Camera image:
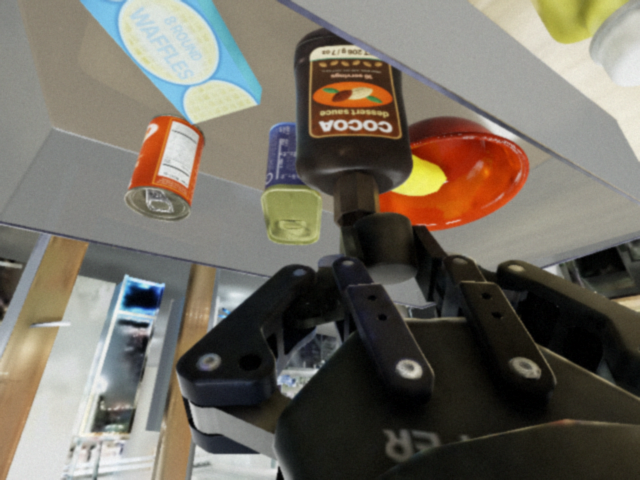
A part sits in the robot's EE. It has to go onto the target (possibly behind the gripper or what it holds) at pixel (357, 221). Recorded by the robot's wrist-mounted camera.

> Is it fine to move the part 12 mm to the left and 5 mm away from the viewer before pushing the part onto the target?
Yes. It's already straight, so go ahead.
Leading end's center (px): (381, 227)
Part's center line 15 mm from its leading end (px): (384, 254)
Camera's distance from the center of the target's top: 18.2 cm
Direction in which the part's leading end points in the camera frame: [-0.01, -0.89, 0.46]
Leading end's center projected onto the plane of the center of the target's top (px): (379, 214)
